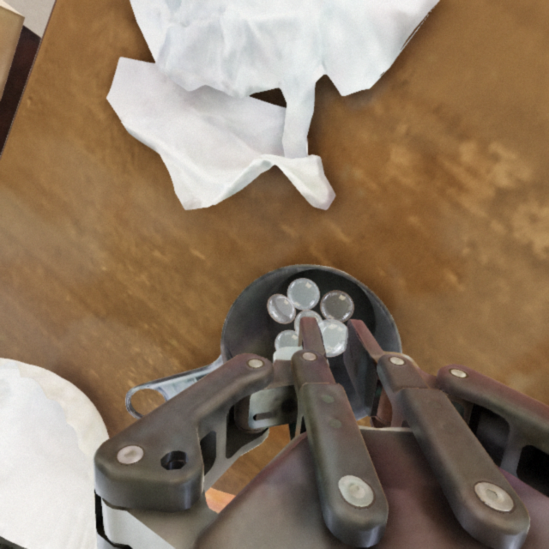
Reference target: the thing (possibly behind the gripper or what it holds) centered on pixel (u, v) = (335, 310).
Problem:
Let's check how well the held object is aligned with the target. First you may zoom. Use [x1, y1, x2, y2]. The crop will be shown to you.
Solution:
[290, 270, 390, 370]
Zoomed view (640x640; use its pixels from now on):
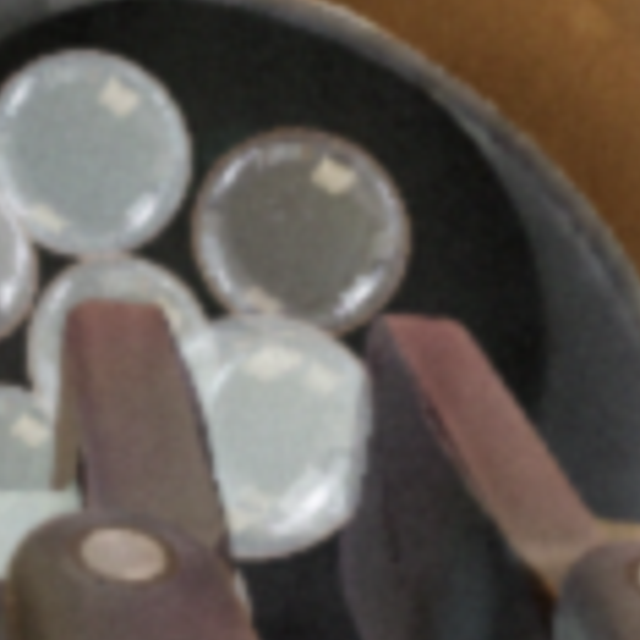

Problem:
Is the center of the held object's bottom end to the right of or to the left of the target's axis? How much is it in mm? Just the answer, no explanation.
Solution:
0.2 mm right

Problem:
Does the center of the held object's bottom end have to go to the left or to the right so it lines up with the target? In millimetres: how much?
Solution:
0.2 mm left

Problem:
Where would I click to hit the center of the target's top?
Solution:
(292, 257)

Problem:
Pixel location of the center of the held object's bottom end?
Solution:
(244, 412)

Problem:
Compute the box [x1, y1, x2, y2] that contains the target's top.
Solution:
[226, 194, 357, 318]

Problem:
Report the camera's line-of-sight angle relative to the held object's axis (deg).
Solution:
32

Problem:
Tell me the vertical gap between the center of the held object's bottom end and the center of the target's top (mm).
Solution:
32.6

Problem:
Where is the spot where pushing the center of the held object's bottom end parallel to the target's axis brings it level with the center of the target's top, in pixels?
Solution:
(294, 259)

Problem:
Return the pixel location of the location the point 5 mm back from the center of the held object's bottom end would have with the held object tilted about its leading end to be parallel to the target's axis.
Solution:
(235, 441)
